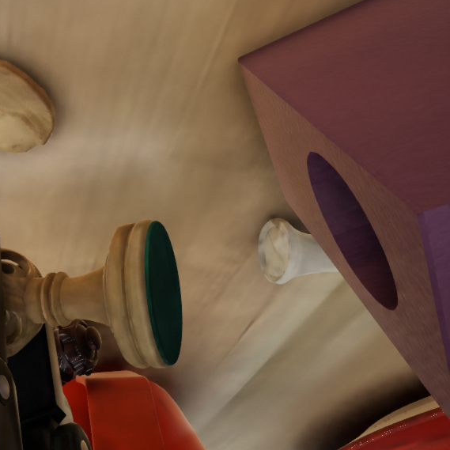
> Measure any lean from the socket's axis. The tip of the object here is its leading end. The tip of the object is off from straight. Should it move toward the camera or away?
away

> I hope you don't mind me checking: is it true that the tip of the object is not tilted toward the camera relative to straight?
No

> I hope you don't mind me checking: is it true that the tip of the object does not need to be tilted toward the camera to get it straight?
Yes

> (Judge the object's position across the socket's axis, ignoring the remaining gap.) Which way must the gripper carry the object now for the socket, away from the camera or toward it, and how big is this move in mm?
Away from the camera, 8.1 mm.

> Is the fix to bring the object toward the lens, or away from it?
Away from the lens, 8.1 mm.

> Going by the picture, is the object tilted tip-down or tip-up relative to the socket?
tip-down

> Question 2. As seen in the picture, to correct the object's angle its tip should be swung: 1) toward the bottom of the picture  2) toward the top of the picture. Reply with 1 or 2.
2

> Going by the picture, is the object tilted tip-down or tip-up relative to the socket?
tip-down
